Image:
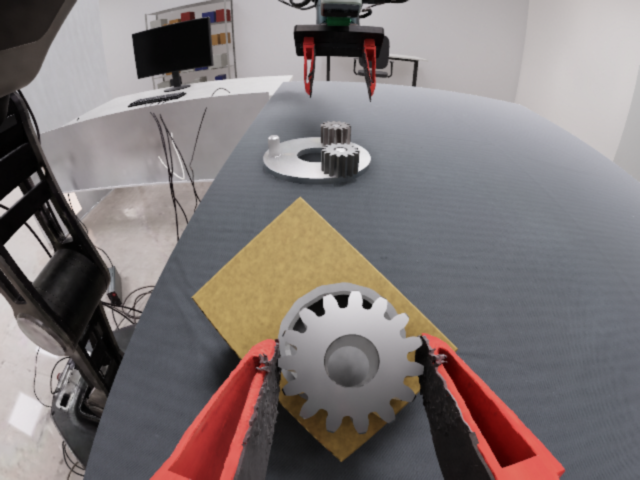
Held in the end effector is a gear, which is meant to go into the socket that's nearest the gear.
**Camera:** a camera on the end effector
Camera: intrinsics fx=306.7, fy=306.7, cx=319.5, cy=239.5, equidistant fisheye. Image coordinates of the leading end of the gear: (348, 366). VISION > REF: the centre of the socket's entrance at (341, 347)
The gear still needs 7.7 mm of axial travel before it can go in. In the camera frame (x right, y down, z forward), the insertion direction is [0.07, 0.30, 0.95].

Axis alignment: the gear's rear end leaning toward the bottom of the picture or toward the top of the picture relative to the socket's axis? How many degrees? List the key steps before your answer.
Leading end at (348, 366)
20 mm back along its center line: (350, 362)
If it were straight, that would be at (349, 373)
The difference has a component of 11.1 px toward the top of the picture
At about 3.27 px/mm, that's 11.1 / 3.27 = 3.4 mm
Its rear end leans asin(3.4 / 20) = 10° that way, so its leading end points toward the bottom of the picture
Answer: Up, 10 deg
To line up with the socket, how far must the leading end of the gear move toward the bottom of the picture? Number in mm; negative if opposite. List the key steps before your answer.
Leading end at (348, 366), socket at (341, 347)
Gap along the axis ≈ 7.7 mm
Pushed straight in, it lands at (347, 364)
Its miss has a component of 17.4 px toward the bottom of the picture
Scale that way ≈ 2.54 px/mm
Offset = 17.4 / 2.54 = 6.9 mm
Answer: -6.9
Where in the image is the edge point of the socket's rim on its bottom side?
(341, 402)
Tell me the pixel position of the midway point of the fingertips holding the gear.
(347, 343)
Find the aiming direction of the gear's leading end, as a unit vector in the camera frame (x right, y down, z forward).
[0.05, 0.45, 0.89]
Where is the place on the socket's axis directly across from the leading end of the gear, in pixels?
(341, 348)
